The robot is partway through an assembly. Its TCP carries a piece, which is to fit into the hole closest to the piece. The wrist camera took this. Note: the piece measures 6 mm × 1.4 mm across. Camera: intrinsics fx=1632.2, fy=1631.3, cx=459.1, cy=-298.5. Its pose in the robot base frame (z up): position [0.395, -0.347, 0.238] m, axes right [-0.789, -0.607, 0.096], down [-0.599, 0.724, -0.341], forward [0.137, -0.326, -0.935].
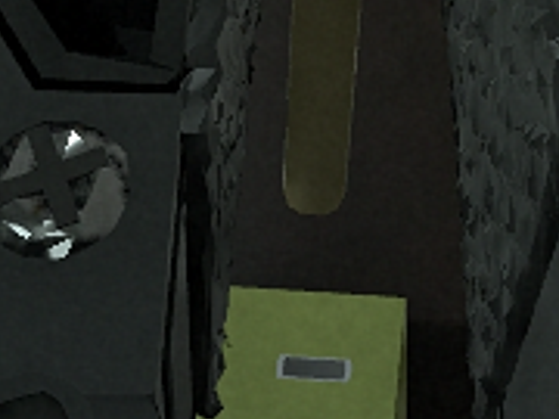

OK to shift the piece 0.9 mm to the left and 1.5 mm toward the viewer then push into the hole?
Not yet. Swing the piece's tail end 4.7 degrees to the left and 4.6 degrees toward the viewer, pivoting on its leading end. Then make that move, and guide it straight in.
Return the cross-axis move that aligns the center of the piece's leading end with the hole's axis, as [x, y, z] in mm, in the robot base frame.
[-0.2, 1.6, 0.8]
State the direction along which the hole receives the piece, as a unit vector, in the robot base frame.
[-0.35, 0.36, -0.86]
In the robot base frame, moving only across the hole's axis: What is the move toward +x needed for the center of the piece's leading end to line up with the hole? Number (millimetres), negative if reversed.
-0.2
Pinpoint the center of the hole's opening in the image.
[313, 368]
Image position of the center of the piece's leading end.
[312, 209]
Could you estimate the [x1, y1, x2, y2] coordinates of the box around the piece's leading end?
[286, 201, 339, 217]
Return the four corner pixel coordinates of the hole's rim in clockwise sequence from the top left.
[283, 356], [346, 361], [344, 380], [280, 376]
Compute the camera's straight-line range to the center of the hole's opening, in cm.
18.9 cm
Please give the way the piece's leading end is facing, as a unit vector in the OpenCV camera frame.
[-0.09, 0.82, 0.57]
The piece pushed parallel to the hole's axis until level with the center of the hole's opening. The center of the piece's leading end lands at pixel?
[321, 354]
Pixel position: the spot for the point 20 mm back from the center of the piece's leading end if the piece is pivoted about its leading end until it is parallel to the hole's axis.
[305, 81]
